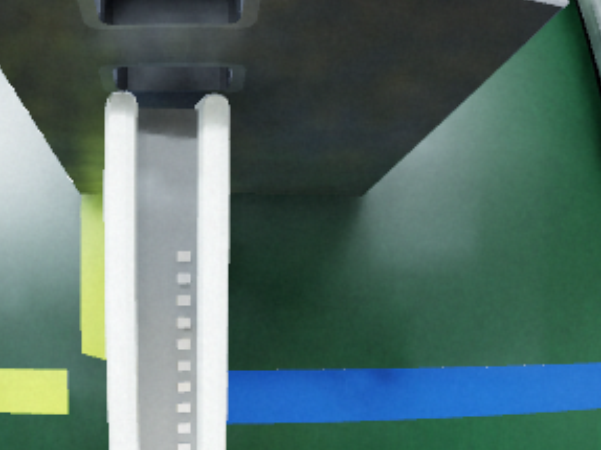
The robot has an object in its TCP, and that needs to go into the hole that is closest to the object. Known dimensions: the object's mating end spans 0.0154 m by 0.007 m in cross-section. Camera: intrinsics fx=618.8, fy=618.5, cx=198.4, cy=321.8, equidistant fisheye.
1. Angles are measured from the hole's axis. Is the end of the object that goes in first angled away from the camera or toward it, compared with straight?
toward
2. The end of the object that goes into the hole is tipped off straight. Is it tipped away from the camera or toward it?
toward
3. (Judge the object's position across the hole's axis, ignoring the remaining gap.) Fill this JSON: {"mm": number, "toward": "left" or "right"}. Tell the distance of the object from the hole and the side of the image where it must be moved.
{"mm": 1, "toward": "right"}
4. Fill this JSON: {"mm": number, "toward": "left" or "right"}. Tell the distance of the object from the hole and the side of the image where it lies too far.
{"mm": 1, "toward": "left"}
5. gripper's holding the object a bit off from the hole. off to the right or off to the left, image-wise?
to the left
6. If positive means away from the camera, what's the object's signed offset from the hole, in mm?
-5 mm
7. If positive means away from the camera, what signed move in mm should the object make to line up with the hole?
+5 mm
